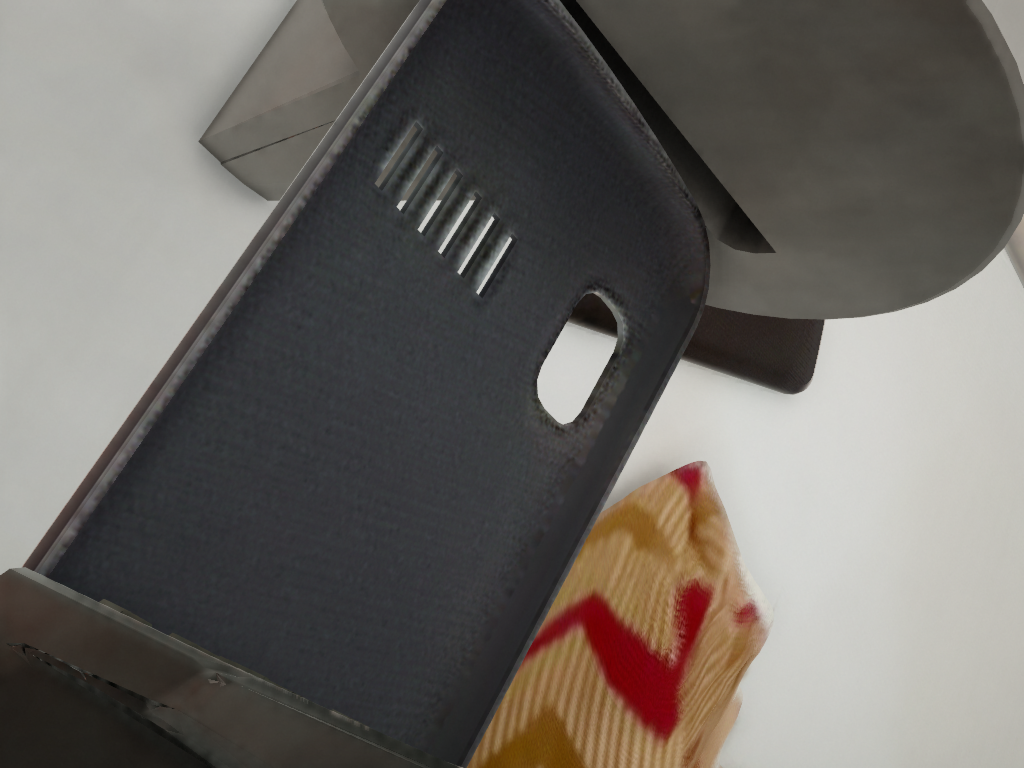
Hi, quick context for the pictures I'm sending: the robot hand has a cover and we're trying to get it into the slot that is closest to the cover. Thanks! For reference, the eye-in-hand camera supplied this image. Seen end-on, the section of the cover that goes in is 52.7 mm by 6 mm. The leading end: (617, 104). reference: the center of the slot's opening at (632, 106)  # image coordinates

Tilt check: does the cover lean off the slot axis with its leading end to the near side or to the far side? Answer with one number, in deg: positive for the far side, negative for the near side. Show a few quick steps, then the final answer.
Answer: Leading end at (617, 104)
50 mm back along its center line: (388, 483)
If it were straight, that would be at (402, 492)
The difference has a component of 1.1 px to the near side
At about 1.82 px/mm, that's 1.1 / 1.82 = 0.6 mm
Its rear end leans asin(0.6 / 50) = 1° that way, so its leading end points to the far side
=> 1

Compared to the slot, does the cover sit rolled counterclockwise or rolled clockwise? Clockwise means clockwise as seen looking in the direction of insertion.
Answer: Clockwise

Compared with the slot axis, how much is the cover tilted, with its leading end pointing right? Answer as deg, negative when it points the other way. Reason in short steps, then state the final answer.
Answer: Leading end at (617, 104)
50 mm back along its center line: (388, 483)
If it were straight, that would be at (402, 492)
The difference has a component of 15.9 px left
At about 10.21 px/mm, that's 15.9 / 10.21 = 1.6 mm
Its rear end leans asin(1.6 / 50) = 2° that way, so its leading end points right
=> 2

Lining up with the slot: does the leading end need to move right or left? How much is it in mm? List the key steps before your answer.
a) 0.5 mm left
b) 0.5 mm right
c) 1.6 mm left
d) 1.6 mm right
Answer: Leading end at (617, 104), slot at (632, 106)
Gap along the axis ≈ 0.7 mm
Pushed straight in, it lands at (619, 100)
Its miss has a component of 14.6 px left
Scale that way ≈ 8.92 px/mm
Offset = 14.6 / 8.92 = 1.6 mm
=> d

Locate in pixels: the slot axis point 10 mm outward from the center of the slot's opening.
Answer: (594, 176)
